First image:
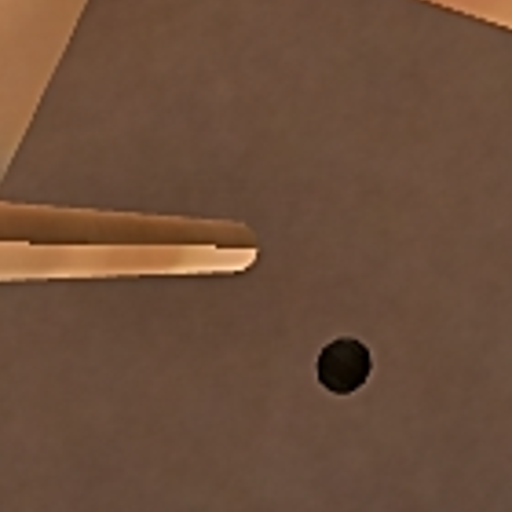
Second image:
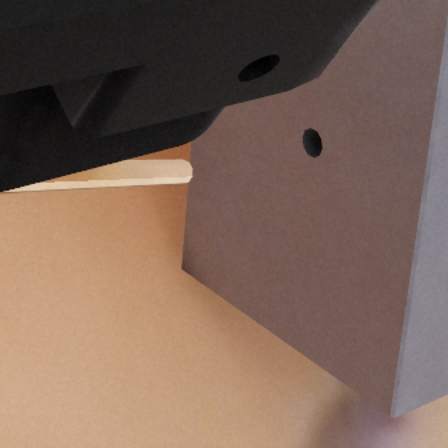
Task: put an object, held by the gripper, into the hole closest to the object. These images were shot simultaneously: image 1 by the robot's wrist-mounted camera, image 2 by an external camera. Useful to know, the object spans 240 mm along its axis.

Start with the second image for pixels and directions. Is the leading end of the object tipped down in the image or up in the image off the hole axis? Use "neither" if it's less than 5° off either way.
down
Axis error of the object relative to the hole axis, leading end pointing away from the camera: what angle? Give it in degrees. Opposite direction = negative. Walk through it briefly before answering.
If it were straight, the object would be seen about 56° from end-on
It's seen about 37° from end-on
Its tail end leans 56 - 37 = 19° toward the camera, so its leading end points away from the camera
Answer: 19
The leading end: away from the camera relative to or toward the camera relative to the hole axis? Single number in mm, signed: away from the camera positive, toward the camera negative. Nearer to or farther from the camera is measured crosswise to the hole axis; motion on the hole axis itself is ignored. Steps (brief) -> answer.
The second image: leading end at (182, 171), hole at (312, 142)
The first image: leading end at (233, 246), hole at (343, 365)
Let g be the gap along the axis, d the offset away from the second image's camera, and s the offset downward in the second image
s ≈ -0.9 mm
In the second image it looks 21.1 mm out along the axis: 0.78 g + 0.63 d = 21.1
In the first image it looks -2.6 mm across the axis (down is positive): -0.72 d + 0.69 s = -2.6
Solving: g = 24.8 mm, d = 2.7 mm
Answer: 2.7
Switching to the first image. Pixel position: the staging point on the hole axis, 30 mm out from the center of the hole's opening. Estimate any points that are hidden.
(198, 261)
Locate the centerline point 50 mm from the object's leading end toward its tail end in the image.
(46, 241)
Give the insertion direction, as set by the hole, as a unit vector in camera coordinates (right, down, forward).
[0.36, 0.23, 0.90]
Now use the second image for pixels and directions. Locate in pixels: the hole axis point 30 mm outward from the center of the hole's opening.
(167, 181)
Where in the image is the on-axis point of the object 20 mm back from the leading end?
(100, 174)
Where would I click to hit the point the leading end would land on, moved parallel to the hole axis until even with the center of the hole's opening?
(301, 140)
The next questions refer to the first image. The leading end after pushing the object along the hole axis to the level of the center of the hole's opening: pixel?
(350, 333)
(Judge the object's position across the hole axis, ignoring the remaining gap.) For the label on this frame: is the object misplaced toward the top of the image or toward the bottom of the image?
Top
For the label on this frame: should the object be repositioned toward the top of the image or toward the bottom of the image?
Bottom
